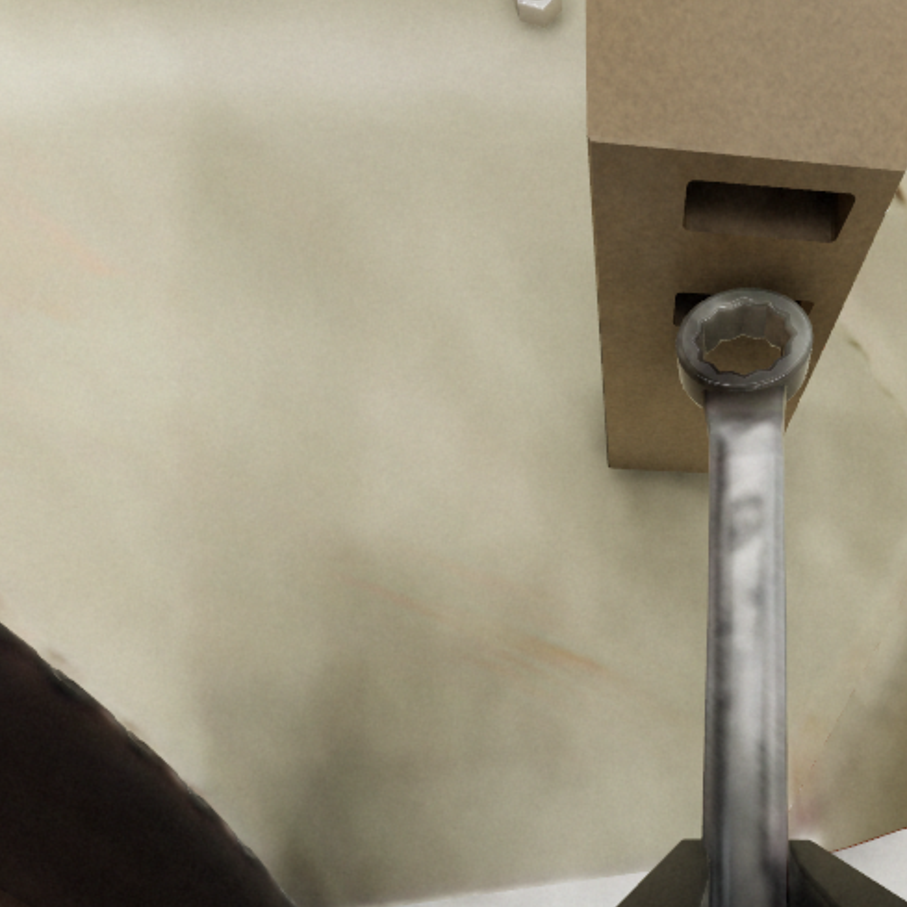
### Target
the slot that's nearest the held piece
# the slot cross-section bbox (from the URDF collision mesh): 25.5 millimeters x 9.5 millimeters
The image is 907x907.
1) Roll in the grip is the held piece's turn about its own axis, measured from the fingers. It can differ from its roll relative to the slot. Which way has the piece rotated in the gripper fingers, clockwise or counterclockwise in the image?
Counterclockwise
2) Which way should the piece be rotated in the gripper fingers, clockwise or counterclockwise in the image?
Clockwise
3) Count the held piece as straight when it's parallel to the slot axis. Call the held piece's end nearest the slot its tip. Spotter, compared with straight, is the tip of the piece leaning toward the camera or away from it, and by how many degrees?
Away from the camera, 8°
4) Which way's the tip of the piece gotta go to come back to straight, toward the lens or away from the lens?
Toward
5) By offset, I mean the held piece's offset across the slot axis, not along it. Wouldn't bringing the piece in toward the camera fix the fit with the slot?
No
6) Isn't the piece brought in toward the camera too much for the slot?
Yes
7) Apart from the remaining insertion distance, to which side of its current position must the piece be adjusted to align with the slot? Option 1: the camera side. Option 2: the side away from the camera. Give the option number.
2
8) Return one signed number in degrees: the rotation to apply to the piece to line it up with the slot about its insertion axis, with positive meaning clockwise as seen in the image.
11
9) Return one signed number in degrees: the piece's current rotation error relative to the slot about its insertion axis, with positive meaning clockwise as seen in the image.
-11
